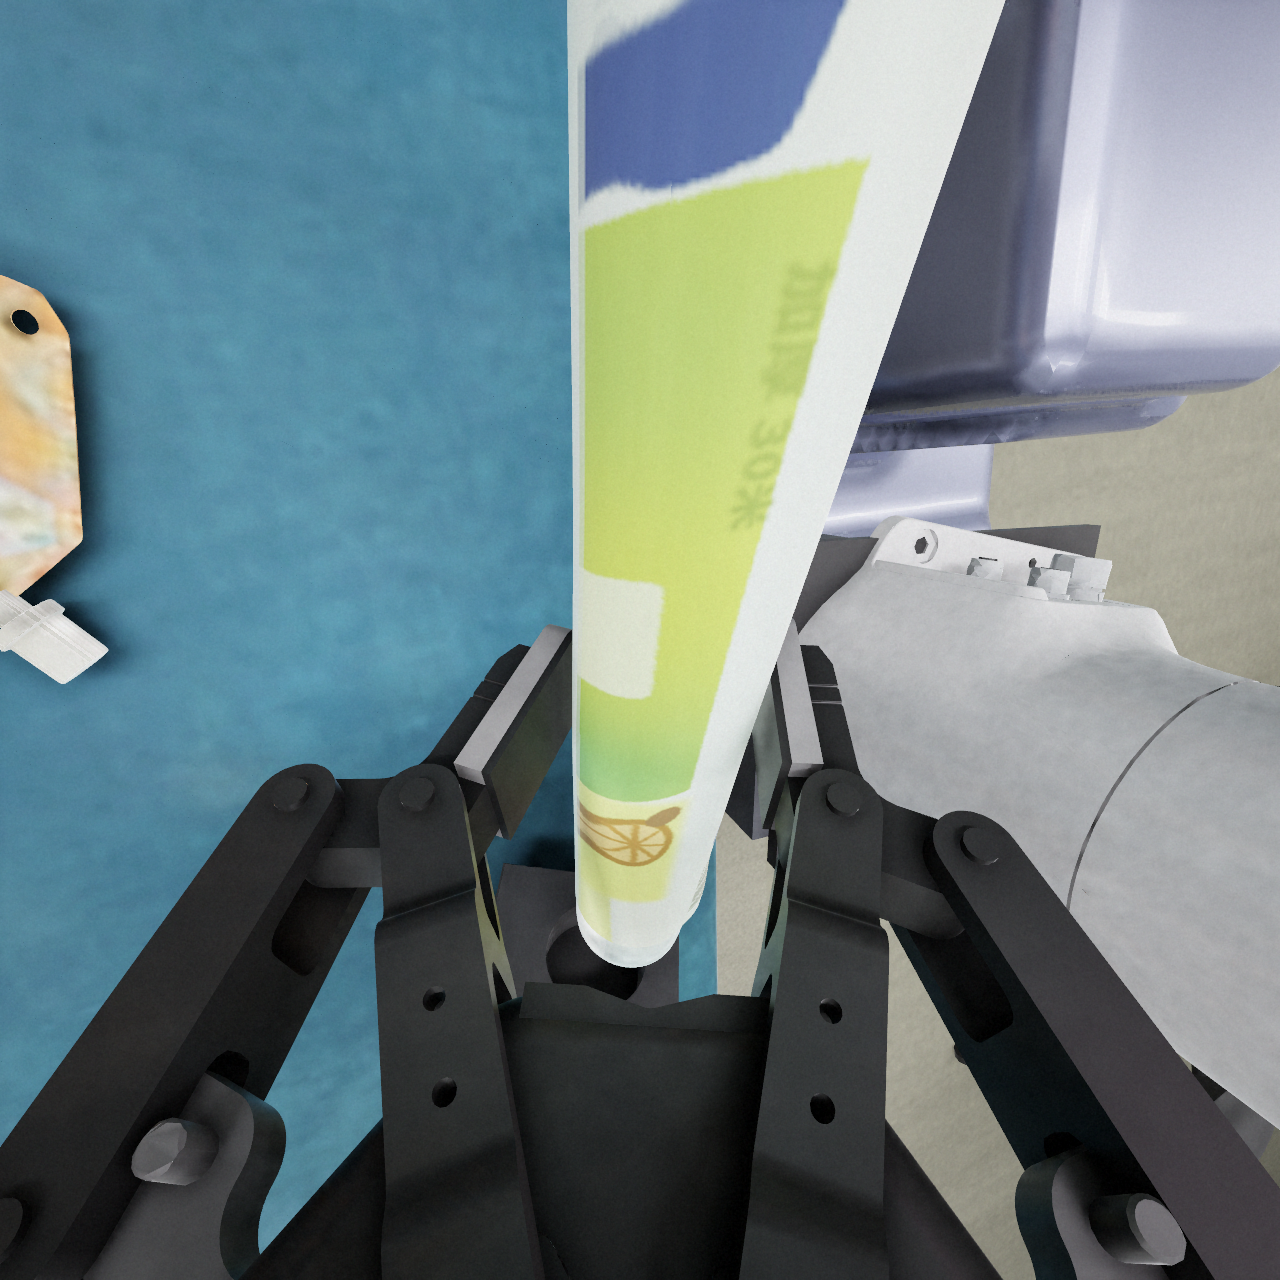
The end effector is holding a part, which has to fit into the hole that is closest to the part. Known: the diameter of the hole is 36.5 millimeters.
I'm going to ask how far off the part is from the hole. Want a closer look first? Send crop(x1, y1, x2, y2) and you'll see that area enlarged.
crop(420, 590, 870, 1040)
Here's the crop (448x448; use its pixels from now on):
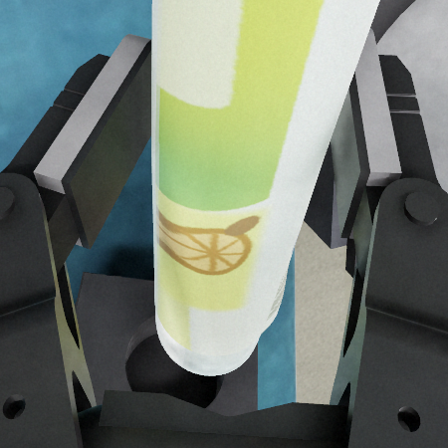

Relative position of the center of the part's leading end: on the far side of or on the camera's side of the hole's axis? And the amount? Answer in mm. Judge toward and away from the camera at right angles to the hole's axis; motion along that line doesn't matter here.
6.1 mm to the far side

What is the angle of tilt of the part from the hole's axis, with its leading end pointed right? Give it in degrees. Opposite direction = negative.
4

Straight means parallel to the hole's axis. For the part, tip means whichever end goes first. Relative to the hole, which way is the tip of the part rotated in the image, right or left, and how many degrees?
Right, 4 degrees

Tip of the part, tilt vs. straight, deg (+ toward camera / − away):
-3°

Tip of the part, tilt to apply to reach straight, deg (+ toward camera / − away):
3°

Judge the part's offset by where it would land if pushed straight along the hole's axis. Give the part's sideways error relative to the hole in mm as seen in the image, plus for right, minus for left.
+6.3 mm

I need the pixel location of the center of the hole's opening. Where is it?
(176, 361)

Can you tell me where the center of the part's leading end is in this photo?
(208, 320)

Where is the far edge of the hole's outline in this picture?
(192, 313)

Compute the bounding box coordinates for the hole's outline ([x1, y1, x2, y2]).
[125, 310, 225, 417]

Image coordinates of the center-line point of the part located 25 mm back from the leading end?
(213, 289)

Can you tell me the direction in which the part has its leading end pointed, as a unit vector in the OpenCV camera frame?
[-0.07, 0.70, 0.71]

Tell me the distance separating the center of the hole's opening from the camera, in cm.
24.4 cm

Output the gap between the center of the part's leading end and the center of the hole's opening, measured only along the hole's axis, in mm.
26.7

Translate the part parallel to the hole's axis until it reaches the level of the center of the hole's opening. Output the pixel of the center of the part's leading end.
(197, 350)

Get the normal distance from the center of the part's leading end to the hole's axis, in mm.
8.8
